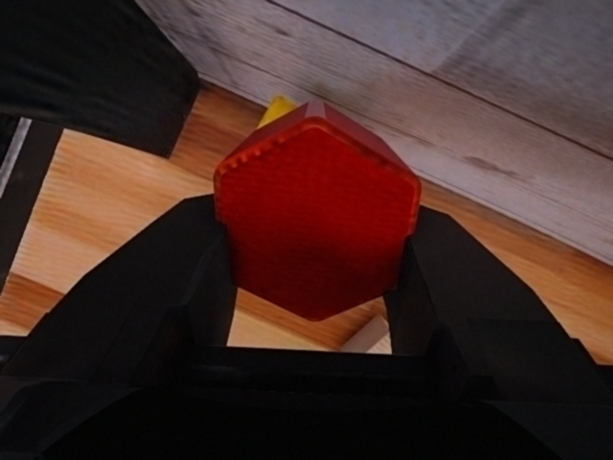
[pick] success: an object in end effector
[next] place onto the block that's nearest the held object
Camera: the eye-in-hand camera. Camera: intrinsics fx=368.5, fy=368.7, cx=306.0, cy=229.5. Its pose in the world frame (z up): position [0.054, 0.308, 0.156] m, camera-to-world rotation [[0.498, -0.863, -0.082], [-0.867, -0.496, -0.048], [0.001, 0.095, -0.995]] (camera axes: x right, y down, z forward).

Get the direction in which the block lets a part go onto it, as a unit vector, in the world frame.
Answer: [0.00, 0.00, -1.00]
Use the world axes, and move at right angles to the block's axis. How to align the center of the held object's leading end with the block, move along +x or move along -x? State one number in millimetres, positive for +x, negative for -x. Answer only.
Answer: +1
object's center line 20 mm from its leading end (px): (315, 198)
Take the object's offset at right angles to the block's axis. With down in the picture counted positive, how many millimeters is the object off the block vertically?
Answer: 6 mm
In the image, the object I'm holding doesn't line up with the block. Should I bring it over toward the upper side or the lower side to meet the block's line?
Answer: upper
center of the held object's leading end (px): (315, 176)
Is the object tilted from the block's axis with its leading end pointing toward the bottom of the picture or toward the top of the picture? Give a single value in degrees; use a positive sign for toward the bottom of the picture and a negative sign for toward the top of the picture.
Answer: -18
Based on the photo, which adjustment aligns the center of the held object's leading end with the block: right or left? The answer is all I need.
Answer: left
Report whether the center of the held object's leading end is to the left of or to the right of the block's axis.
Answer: right
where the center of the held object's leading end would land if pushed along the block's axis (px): (314, 177)
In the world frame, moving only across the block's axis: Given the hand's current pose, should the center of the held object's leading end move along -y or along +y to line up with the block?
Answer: +y
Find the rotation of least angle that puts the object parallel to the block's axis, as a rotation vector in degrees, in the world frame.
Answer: [-7, 16, 0]
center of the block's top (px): (292, 158)
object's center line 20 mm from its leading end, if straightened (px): (317, 171)
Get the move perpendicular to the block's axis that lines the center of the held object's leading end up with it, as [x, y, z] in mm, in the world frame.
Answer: [1.4, 8.7, 0.0]
